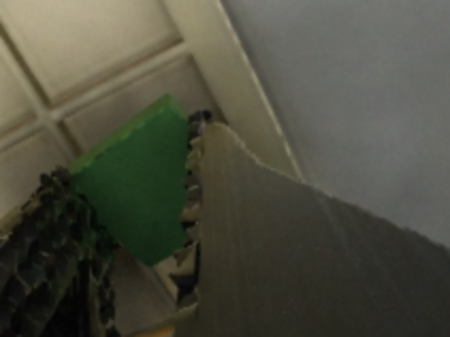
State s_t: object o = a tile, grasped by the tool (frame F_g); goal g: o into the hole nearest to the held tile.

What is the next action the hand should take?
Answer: Tilt the tile's tail end 5 deg toward the viewer, pivoting on its leading end. Roll it 12 deg clockwise, as seen from its tail end. Shift the tile 4.2 mm toward the viewer. Then push it straight in.

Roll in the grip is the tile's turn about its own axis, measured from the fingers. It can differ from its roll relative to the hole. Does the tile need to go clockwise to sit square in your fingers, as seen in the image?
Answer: Yes

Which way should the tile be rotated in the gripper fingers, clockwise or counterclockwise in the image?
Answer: Clockwise
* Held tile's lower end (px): (158, 180)
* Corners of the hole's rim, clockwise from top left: (54, 122), (191, 52), (256, 177), (129, 232)
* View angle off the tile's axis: 36 deg
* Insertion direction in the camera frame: [0.01, -0.48, 0.88]
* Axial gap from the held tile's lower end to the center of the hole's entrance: 3.6 mm
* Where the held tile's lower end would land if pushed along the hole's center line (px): (157, 170)
